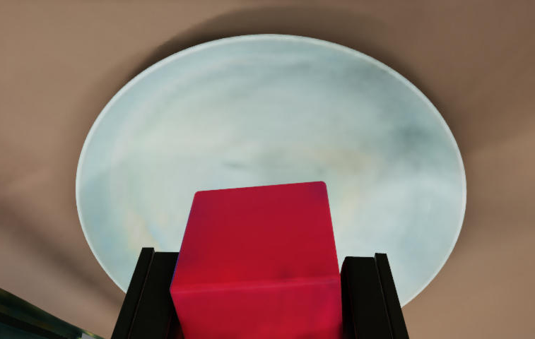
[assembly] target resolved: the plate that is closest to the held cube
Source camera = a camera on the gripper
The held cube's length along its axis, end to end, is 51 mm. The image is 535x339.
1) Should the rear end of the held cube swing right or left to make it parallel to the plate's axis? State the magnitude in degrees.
0°
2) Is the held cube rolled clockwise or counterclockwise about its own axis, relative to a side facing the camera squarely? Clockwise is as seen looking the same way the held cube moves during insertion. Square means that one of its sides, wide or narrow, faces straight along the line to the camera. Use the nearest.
Counterclockwise
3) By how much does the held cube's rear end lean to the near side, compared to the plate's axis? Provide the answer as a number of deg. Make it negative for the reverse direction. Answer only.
+1
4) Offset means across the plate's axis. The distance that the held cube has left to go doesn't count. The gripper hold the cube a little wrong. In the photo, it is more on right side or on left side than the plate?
Left side
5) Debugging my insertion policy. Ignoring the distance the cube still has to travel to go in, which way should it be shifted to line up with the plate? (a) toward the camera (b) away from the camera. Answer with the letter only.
b
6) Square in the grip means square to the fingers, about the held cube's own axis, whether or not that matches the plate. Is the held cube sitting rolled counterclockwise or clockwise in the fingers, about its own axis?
Counterclockwise
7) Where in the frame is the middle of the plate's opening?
(269, 225)
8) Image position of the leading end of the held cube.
(266, 234)
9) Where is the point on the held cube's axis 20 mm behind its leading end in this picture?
(265, 269)
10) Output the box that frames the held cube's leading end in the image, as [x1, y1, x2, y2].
[194, 178, 331, 281]
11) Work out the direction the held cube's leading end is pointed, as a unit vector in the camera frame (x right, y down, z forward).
[0.02, -0.53, 0.85]
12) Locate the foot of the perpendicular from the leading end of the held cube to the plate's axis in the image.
(268, 270)
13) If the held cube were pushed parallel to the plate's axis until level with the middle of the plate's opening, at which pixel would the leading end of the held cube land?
(268, 190)
